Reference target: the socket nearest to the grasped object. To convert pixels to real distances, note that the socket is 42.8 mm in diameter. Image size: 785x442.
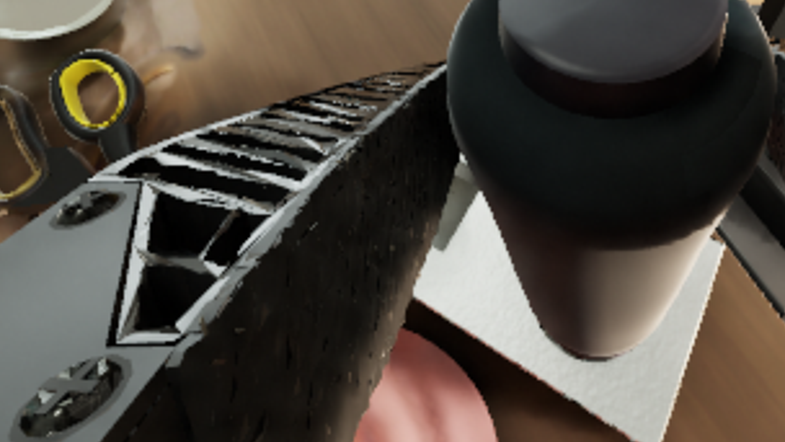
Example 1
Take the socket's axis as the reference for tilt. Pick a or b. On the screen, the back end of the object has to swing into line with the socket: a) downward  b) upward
a
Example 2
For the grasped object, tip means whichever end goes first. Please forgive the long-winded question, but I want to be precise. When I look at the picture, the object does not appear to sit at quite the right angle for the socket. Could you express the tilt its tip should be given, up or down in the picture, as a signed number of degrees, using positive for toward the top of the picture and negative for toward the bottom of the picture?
+7°
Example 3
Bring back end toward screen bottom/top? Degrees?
Toward screen bottom, 7°
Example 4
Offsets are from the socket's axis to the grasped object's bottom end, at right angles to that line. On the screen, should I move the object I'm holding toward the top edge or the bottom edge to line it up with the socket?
top
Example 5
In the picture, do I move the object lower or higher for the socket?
Move it higher in the picture.
